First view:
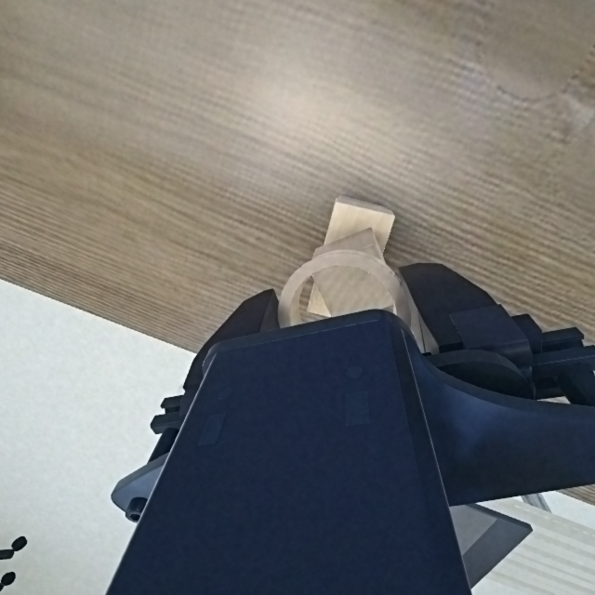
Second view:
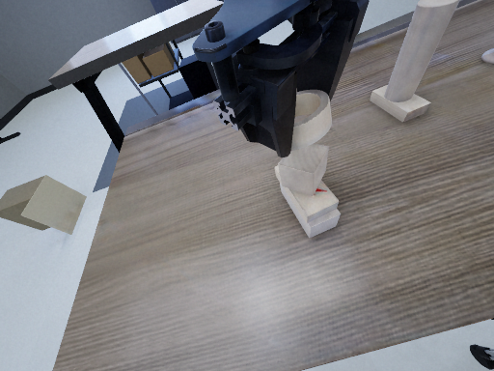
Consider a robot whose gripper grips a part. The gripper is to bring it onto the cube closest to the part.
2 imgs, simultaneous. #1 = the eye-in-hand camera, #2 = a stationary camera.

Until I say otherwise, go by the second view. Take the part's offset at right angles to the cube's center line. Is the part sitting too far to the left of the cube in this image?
Yes
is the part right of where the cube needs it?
no
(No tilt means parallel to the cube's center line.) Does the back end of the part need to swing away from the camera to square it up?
No
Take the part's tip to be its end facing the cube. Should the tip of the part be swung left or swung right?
It should be swung left.
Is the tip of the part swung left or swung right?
It's swung right.
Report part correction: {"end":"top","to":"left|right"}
{"end":"top","to":"right"}
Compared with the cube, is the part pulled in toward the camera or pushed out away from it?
Pulled in
